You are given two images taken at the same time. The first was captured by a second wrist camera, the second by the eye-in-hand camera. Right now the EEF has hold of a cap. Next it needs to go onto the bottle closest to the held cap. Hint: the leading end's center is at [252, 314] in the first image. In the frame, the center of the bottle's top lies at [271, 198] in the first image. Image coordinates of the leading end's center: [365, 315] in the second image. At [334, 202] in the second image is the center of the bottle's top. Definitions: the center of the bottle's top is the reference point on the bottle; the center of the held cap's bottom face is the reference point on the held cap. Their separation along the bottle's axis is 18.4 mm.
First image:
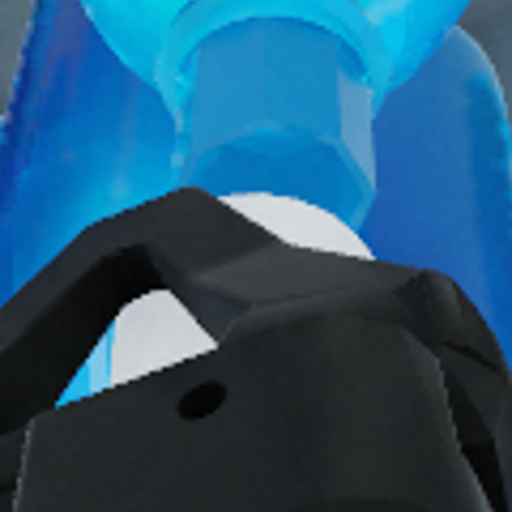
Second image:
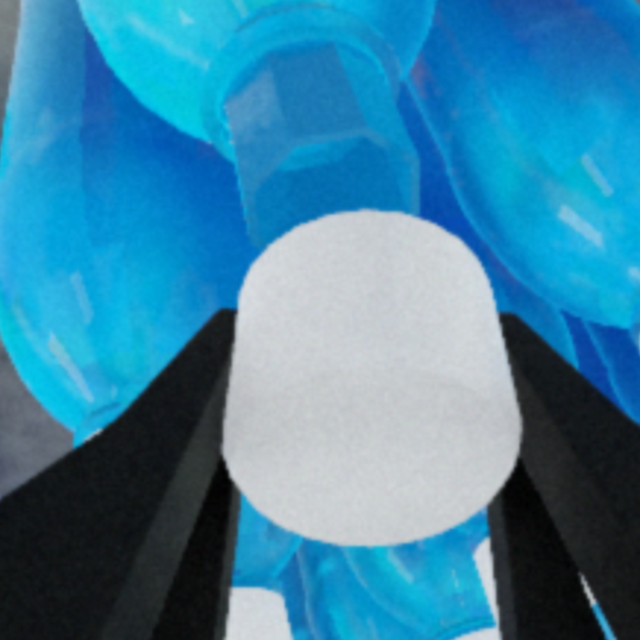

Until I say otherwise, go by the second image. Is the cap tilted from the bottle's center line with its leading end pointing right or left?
right

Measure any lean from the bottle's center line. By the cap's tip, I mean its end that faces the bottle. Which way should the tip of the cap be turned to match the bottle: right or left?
Left

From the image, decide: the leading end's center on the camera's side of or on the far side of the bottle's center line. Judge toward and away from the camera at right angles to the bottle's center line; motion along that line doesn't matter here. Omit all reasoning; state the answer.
far side

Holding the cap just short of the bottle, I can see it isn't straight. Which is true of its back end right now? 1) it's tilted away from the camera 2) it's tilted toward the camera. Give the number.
2

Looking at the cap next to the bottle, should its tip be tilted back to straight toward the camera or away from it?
Its tip should be tilted back toward the camera.
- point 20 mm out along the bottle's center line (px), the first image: [271, 318]
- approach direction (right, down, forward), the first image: [0.05, -0.58, 0.81]
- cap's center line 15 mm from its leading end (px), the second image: [370, 403]
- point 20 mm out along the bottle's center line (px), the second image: [369, 312]
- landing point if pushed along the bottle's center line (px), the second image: [334, 216]
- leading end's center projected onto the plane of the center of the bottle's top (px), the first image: [254, 204]

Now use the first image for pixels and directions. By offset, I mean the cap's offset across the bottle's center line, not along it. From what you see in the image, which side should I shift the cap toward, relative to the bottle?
The right

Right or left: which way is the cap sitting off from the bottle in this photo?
left
